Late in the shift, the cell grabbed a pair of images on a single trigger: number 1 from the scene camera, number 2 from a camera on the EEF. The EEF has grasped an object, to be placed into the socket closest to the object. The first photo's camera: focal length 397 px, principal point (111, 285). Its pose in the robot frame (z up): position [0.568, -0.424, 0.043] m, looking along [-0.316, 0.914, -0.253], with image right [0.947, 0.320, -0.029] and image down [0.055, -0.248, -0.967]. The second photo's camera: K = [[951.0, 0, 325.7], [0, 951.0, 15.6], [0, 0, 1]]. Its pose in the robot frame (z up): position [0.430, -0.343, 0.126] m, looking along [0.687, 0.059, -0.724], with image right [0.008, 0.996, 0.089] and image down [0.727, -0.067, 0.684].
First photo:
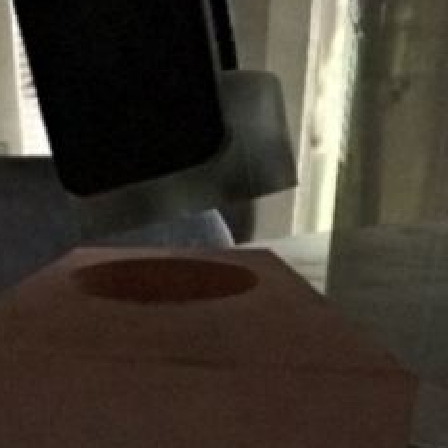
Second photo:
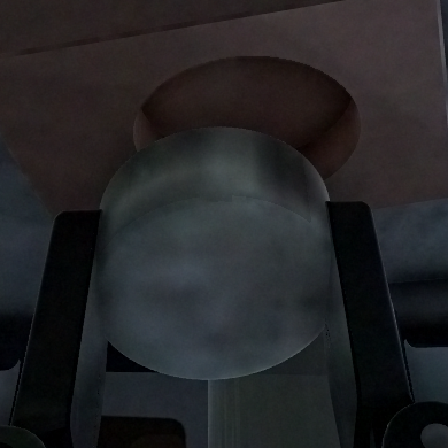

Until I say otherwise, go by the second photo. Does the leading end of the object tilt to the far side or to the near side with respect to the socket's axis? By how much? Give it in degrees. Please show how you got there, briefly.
Leading end at (216, 219)
10 mm back along its center line: (217, 264)
If it were straight, that would be at (216, 275)
The difference has a component of 8.7 px to the near side
At about 3.63 px/mm, that's 8.7 / 3.63 = 2.4 mm
Its rear end leans asin(2.4 / 10) = 14° that way, so its leading end points to the far side
Answer: Far side, 14°

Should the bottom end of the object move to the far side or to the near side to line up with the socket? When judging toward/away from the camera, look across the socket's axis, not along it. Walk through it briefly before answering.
The second photo: leading end at (216, 219), socket at (248, 135)
The first photo: leading end at (184, 214), socket at (159, 275)
Let g be the gap along the axis, d the offset away from the second photo's camera, and s the offset to the right in the second photo
s ≈ -5.5 mm
In the second photo it looks 13.2 mm out along the axis: 0.77 g + 0.64 d + 0.01 s = 13.2
In the first photo it looks 4.2 mm across the axis (right is positive): 0.96 d + 0.27 s = 4.2
Solving: g = 12.3 mm, d = 5.9 mm
Answer: Near side
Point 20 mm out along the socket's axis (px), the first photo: (159, 170)
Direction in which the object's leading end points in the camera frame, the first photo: [0.24, 0.96, 0.14]
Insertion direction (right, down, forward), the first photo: [0.03, 0.97, 0.25]
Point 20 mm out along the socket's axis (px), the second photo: (252, 238)
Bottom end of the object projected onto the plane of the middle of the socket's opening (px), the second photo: (215, 158)
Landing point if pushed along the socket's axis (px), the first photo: (182, 283)

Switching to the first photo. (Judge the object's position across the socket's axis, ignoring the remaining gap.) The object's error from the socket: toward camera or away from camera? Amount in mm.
Toward camera, 6.8 mm.
